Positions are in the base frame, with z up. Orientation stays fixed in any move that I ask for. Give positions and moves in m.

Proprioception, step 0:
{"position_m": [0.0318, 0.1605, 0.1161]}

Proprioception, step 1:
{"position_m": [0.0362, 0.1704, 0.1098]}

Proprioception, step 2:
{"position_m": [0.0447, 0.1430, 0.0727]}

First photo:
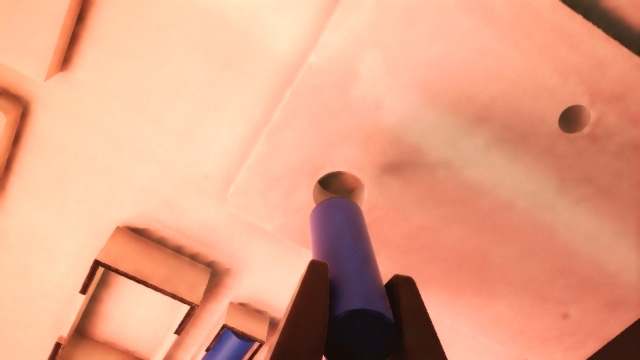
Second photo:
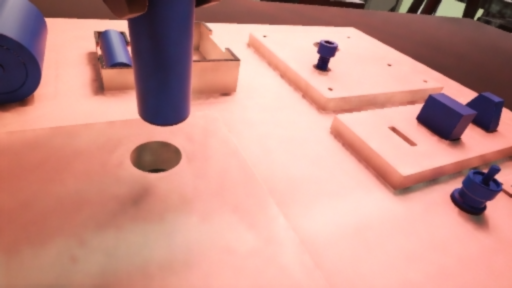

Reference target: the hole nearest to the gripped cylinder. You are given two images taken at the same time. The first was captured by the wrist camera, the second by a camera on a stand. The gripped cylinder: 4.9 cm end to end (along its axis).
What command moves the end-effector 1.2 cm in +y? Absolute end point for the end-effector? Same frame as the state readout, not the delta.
[0.0447, 0.1550, 0.0727]
